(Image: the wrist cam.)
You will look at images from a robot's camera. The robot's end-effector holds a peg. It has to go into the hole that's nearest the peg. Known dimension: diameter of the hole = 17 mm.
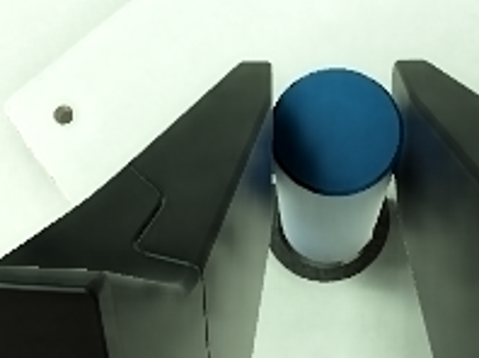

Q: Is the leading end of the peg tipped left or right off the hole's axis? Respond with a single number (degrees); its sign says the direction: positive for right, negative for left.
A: 0

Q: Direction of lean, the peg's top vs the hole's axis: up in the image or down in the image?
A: up

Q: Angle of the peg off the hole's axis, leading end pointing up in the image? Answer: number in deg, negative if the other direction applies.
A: -5

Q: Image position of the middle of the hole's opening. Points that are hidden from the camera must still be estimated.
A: [326, 219]

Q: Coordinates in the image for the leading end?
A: [328, 217]

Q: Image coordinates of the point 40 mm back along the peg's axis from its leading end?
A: [334, 151]

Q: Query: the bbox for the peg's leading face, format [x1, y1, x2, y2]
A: [281, 173, 374, 262]

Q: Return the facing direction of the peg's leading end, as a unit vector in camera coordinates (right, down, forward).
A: [0.03, 0.45, 0.89]

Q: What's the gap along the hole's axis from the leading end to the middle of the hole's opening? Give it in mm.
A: Unclear from nearly end-on: probably 0 to 9 mm. A side view would settle it.

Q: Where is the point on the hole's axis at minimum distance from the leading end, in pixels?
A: [326, 216]

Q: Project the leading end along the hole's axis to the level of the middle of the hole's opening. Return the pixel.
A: [327, 219]

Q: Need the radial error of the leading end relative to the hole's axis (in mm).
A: 0.3 mm
